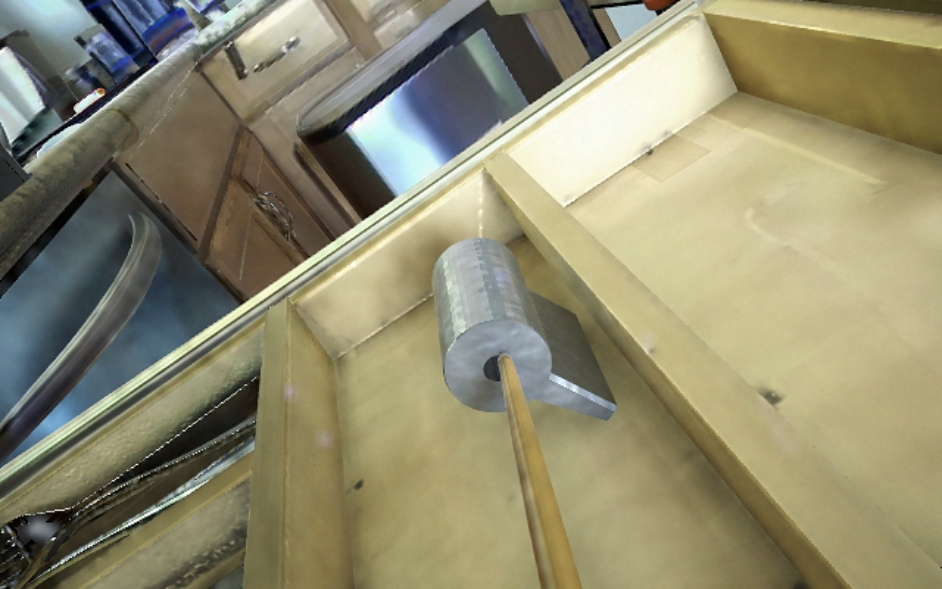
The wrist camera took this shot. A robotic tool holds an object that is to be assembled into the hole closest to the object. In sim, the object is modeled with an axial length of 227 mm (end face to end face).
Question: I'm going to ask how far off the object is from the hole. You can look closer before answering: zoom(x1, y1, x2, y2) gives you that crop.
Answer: zoom(430, 280, 580, 430)
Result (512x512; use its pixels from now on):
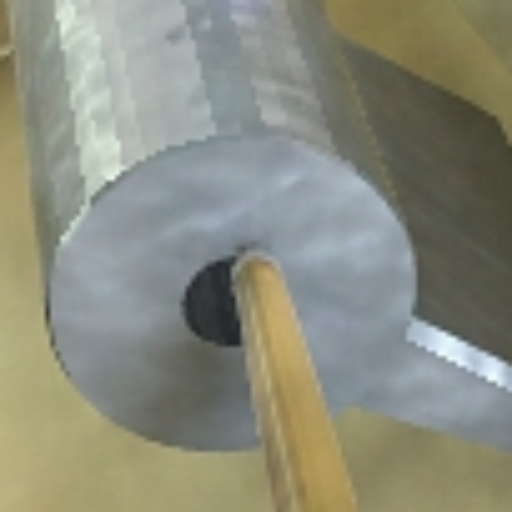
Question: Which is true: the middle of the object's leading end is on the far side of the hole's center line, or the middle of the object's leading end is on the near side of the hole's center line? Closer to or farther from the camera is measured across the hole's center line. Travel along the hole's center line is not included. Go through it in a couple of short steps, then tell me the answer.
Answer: Leading end at (255, 270), hole at (233, 302)
Gap along the axis ≈ 2.6 mm
Pushed straight in, it lands at (250, 250)
Its miss has a component of 46.1 px to the near side
Scale that way ≈ 12.24 px/mm
Offset = 46.1 / 12.24 = 3.8 mm
So: near side
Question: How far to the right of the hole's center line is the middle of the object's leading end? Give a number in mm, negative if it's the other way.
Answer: 2.0
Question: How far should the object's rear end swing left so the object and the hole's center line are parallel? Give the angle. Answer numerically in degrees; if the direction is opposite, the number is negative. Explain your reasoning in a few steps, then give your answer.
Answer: Leading end at (255, 270)
10 mm back along its center line: (275, 352)
If it were straight, that would be at (277, 354)
The difference has a component of 1.3 px left
At about 15.65 px/mm, that's 1.3 / 15.65 = 0.1 mm
Its rear end leans asin(0.1 / 10) = 1° that way, so its leading end points right
So: -1
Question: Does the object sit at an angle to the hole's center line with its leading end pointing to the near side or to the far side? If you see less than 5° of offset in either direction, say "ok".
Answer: ok
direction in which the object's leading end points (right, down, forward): [-0.09, -0.45, 0.89]
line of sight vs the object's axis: 32°
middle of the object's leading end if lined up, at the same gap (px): (238, 322)
